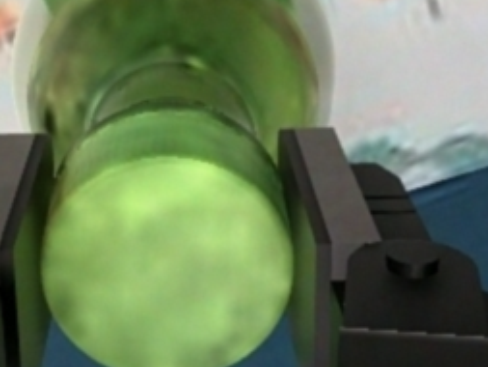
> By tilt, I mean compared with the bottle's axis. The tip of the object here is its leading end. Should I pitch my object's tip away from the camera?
Yes.

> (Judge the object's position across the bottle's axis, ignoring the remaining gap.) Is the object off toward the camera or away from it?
toward

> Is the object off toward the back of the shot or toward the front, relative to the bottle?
Toward the front
